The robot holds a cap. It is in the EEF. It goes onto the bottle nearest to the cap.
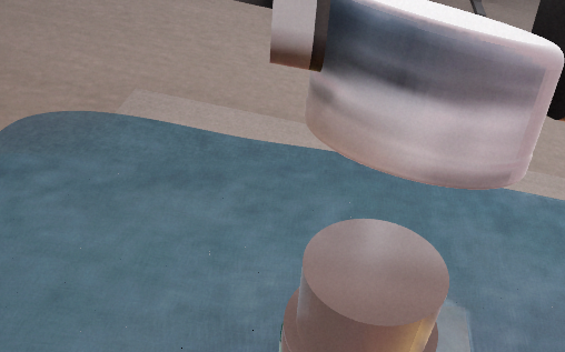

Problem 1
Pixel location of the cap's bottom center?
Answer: (418, 140)
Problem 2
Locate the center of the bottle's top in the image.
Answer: (378, 266)
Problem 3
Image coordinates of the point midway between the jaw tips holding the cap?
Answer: (444, 50)
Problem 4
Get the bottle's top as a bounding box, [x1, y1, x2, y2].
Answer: [302, 218, 448, 325]
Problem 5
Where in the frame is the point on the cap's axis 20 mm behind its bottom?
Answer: (447, 17)
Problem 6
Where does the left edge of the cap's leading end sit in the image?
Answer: (307, 111)
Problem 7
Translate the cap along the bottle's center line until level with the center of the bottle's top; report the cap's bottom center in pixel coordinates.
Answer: (384, 260)
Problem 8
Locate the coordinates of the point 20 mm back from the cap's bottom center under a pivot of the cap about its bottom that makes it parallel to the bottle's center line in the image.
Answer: (451, 23)
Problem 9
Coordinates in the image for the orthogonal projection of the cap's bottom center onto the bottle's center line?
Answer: (411, 145)
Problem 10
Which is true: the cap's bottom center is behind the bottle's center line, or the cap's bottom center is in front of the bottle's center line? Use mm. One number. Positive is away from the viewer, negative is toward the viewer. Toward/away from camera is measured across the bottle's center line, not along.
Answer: 2.4
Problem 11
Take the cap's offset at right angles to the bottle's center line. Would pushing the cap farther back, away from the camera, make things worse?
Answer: Yes
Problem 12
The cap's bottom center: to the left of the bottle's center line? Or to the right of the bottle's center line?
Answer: right
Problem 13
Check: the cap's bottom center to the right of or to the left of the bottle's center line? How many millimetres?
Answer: right, 0.8 mm
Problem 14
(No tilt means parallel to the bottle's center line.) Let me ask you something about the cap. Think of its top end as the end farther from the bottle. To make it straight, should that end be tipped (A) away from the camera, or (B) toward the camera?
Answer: B
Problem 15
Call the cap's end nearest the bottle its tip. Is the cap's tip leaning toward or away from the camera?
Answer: It's leaning toward the camera.
